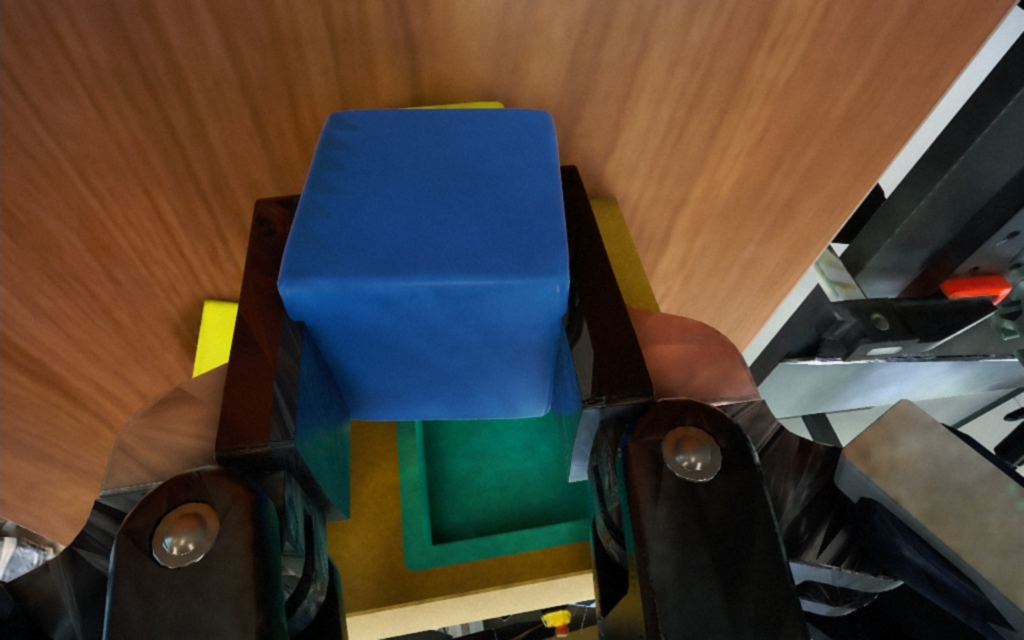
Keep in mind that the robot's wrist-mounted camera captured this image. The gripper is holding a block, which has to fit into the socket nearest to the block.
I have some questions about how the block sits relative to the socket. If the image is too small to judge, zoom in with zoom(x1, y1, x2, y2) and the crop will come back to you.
zoom(150, 120, 670, 640)
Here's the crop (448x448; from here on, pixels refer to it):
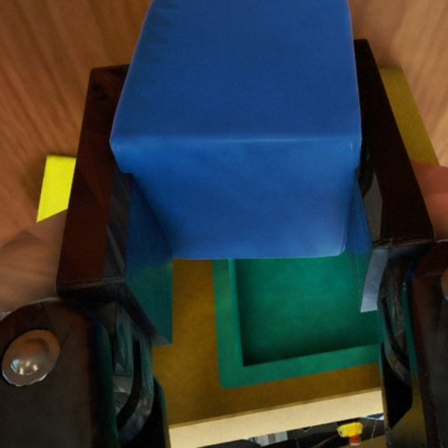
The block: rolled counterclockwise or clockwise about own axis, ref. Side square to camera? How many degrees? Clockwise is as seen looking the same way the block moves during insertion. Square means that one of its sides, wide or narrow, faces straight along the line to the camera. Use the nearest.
Clockwise, 9°
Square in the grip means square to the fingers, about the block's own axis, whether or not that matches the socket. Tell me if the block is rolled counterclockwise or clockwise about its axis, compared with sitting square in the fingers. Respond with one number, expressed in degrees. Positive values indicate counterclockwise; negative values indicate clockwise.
-8
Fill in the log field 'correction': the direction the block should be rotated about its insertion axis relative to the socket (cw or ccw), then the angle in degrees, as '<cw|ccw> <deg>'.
ccw 9
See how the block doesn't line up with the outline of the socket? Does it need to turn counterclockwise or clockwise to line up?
counterclockwise
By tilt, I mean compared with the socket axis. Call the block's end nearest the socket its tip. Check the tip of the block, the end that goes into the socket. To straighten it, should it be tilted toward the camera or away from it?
Away from it
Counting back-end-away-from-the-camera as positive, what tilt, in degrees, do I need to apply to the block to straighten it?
-2 degrees
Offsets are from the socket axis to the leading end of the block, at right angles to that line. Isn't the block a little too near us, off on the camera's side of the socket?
No
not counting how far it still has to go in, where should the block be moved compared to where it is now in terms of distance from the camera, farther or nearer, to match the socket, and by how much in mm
nearer, 4.3 mm
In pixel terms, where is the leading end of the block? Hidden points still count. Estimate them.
(259, 184)
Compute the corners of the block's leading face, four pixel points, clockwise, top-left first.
(189, 122), (337, 120), (346, 260), (164, 262)
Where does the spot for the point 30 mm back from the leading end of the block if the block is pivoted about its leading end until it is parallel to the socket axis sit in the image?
(241, 59)
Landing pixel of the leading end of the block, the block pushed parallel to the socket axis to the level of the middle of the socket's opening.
(271, 263)
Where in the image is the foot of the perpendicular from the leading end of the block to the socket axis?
(302, 200)
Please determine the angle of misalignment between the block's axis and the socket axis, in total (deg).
2°
